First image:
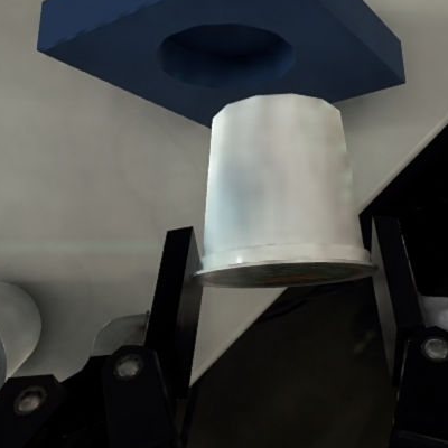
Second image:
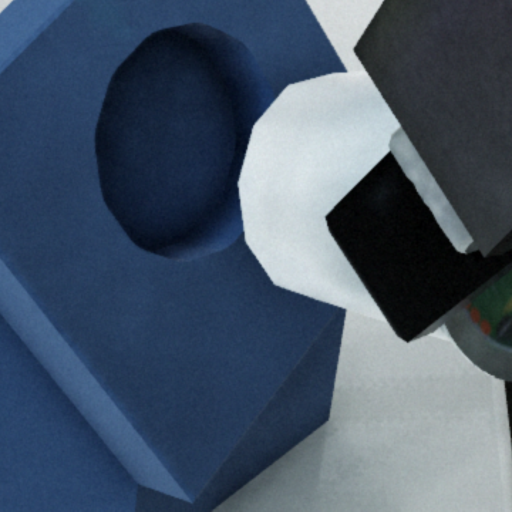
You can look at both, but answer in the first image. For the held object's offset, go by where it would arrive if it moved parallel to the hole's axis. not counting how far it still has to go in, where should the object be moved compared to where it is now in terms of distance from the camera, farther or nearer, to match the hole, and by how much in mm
nearer, 8.6 mm
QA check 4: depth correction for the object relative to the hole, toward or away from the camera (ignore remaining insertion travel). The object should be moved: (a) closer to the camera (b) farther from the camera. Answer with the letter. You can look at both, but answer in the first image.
a
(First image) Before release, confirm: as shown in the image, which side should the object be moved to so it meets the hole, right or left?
Left
